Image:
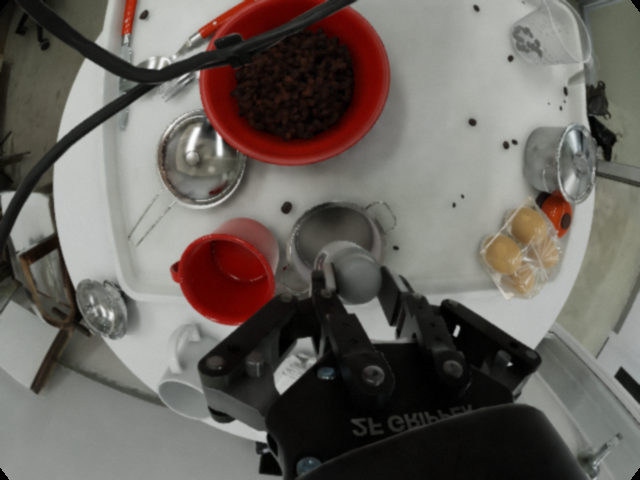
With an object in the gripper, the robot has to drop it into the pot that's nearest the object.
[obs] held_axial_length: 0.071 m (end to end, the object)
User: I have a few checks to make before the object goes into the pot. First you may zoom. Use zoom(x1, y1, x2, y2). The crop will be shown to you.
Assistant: zoom(200, 160, 440, 400)
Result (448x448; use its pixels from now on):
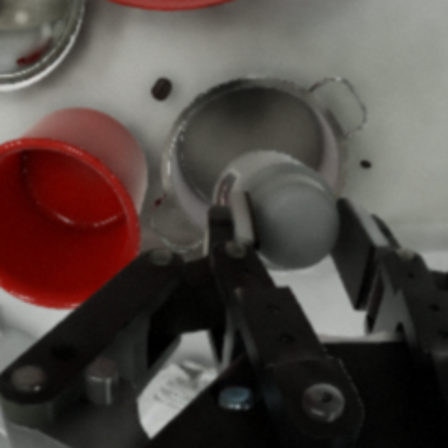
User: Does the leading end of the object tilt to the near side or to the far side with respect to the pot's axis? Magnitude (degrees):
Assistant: 17° to the far side
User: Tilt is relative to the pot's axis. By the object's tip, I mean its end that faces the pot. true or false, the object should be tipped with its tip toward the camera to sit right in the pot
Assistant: true
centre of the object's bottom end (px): [265, 201]
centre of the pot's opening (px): [255, 170]
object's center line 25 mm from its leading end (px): [274, 209]
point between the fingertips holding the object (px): [288, 220]
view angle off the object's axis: 11°
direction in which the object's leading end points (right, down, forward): [-0.07, -0.02, 1.00]
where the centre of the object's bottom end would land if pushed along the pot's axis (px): [256, 170]
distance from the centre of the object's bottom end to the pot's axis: 1 mm
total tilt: 18°
